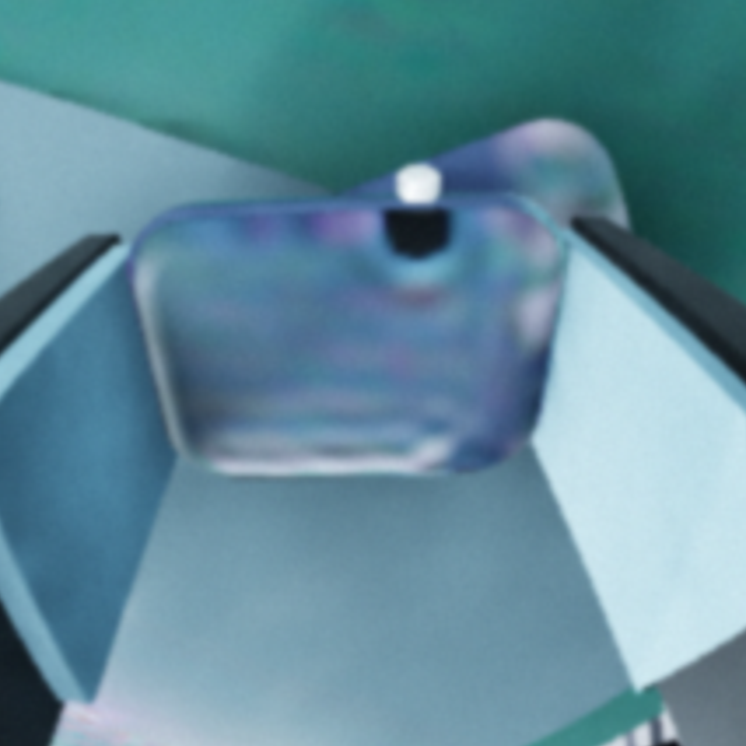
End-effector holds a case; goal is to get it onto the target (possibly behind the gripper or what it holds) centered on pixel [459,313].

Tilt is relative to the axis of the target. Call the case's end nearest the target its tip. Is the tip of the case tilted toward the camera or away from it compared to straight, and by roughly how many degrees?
Toward the camera, 5°
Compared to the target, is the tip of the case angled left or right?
Left.
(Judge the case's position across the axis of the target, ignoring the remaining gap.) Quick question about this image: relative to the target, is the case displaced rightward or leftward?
It's displaced leftward.
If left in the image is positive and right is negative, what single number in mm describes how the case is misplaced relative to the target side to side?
+13 mm
